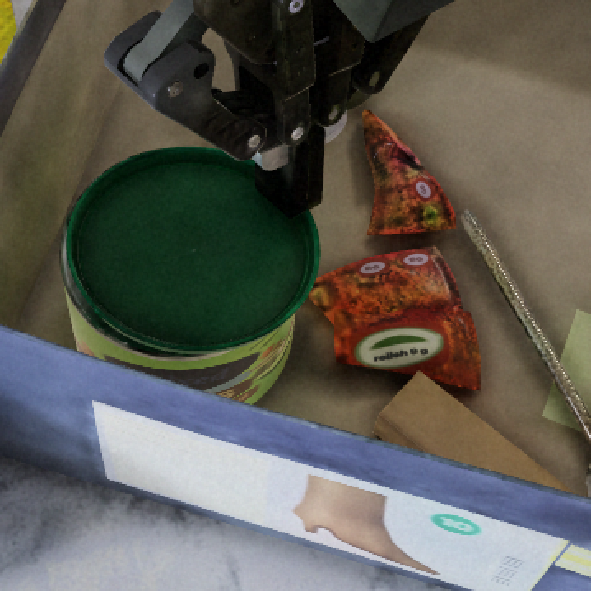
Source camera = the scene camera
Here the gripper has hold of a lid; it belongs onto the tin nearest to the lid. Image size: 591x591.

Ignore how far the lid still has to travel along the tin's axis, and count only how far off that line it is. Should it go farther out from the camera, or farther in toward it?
Farther out from the camera, 7.7 mm.
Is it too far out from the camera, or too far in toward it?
Too far in toward the camera, 7.7 mm.
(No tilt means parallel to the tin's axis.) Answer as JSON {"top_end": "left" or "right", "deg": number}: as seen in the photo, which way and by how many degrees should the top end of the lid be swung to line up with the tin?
{"top_end": "left", "deg": 4}
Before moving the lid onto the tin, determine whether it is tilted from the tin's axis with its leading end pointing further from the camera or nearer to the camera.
Nearer
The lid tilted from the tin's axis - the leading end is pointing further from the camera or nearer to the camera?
Nearer
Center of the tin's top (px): (180, 247)
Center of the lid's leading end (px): (193, 251)
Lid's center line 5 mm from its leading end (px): (194, 243)
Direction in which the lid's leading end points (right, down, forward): [-0.09, 0.63, 0.77]
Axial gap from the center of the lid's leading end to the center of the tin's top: 10.0 mm
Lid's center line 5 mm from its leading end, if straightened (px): (193, 244)
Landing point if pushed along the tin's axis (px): (193, 265)
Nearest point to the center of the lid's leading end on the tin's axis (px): (179, 233)
